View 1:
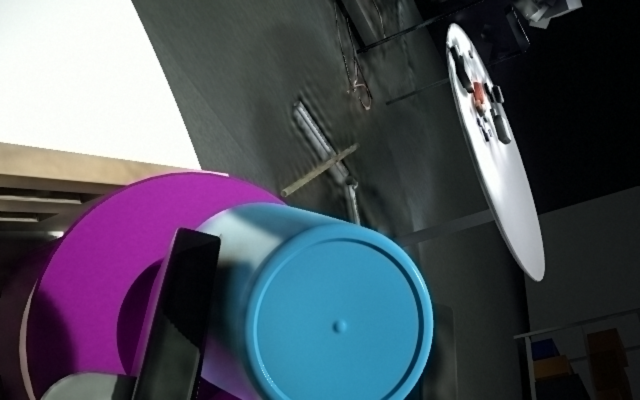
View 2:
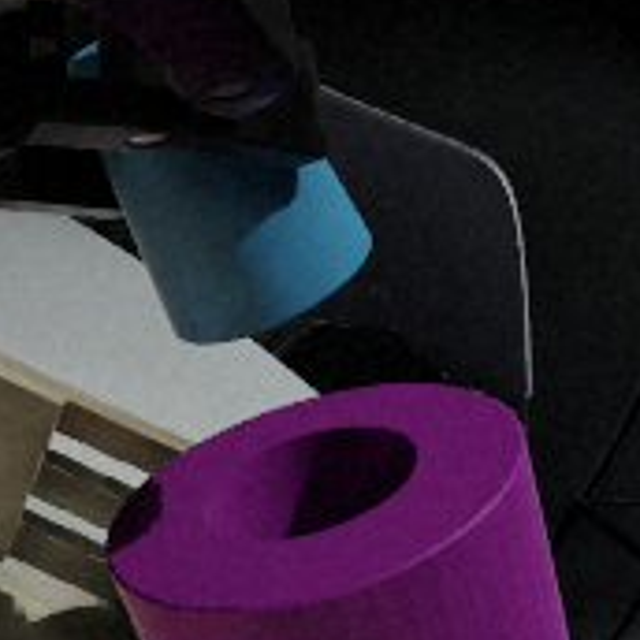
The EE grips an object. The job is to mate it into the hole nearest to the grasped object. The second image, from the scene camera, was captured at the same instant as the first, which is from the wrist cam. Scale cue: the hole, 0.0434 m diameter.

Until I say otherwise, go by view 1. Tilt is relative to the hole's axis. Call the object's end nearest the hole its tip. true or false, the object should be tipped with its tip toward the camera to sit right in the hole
true

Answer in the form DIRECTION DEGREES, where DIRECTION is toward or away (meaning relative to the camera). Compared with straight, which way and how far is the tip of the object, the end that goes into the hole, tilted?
away 8

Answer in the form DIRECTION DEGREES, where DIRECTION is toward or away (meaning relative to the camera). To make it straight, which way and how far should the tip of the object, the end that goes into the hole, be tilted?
toward 8

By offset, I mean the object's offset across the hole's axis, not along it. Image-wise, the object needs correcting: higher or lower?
Lower

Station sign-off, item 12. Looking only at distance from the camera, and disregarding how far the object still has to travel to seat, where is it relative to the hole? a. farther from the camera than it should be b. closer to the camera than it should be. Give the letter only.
a

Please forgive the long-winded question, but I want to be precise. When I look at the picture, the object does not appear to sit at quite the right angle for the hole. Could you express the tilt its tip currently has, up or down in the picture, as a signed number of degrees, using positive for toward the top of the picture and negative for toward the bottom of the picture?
+8°
